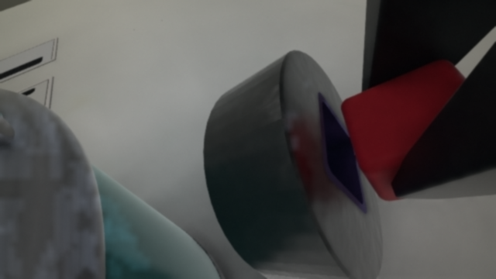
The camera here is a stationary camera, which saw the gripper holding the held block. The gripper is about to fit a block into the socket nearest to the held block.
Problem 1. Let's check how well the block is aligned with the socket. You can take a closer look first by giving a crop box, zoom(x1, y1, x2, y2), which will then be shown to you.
zoom(260, 70, 460, 270)
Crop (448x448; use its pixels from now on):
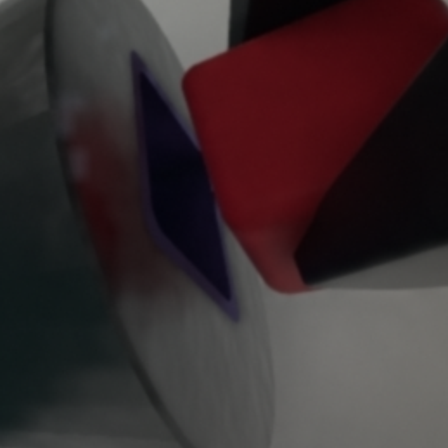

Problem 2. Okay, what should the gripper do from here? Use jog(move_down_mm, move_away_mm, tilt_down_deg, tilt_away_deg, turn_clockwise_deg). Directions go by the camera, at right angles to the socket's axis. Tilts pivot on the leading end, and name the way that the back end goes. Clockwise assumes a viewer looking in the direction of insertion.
jog(-1.3, 1.4, 2, -5, 3)

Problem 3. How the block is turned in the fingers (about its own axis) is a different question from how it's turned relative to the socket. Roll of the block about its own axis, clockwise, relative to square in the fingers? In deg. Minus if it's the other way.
-1

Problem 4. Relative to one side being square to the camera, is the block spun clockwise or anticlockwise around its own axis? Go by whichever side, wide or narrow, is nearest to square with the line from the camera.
Clockwise

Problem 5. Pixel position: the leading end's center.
(222, 185)

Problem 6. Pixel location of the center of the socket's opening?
(185, 185)

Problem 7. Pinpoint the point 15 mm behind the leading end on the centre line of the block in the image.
(353, 147)

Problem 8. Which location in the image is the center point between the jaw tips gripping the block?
(313, 187)

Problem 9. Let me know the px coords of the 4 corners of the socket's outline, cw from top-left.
(137, 63), (206, 161), (233, 307), (153, 223)

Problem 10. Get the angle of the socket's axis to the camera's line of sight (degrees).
76 deg

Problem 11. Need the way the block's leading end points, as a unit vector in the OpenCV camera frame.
[-0.79, 0.34, 0.51]

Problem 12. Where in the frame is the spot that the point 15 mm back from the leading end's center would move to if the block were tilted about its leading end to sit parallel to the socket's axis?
(356, 152)

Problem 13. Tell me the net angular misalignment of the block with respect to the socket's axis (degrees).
6 deg
